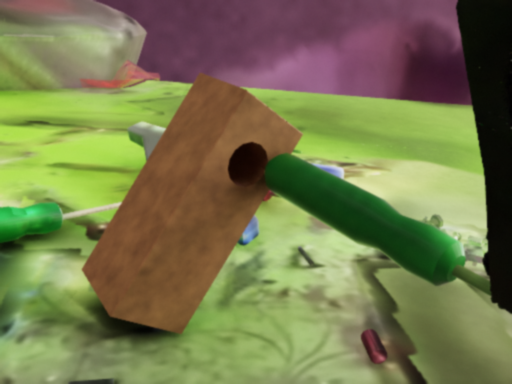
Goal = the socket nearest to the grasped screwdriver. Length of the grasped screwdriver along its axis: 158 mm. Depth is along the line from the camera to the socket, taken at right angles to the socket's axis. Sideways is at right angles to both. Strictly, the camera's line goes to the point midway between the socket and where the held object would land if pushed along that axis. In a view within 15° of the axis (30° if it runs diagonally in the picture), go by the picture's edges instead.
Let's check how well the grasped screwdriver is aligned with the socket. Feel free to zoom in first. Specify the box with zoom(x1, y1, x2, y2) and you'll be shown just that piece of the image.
zoom(220, 30, 420, 230)
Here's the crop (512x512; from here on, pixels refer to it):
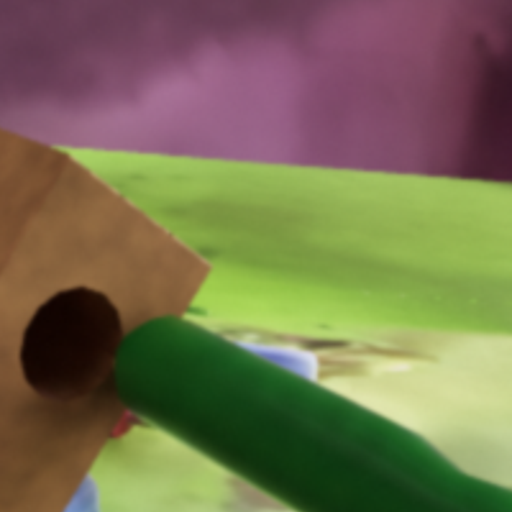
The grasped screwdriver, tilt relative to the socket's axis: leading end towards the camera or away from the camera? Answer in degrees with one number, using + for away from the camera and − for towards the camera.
-1
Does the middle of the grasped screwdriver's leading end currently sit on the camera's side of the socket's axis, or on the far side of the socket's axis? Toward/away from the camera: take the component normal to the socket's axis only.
far side
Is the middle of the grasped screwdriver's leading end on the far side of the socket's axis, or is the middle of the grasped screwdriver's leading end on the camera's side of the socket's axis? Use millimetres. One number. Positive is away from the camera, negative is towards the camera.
12.4
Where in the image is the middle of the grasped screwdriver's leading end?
[139, 355]
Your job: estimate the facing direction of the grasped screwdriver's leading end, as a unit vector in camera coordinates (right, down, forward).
[-0.57, -0.36, 0.74]
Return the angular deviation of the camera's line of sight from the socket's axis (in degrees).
39 degrees
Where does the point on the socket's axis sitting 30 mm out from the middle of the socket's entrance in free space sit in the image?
[194, 415]
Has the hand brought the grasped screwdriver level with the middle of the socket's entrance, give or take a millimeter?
yes
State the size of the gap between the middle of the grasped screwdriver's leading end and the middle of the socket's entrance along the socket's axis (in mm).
0.5 mm
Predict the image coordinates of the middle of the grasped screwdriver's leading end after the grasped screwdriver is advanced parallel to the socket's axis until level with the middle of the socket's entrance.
[137, 354]
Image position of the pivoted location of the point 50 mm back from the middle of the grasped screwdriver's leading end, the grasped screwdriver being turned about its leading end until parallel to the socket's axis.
[366, 481]
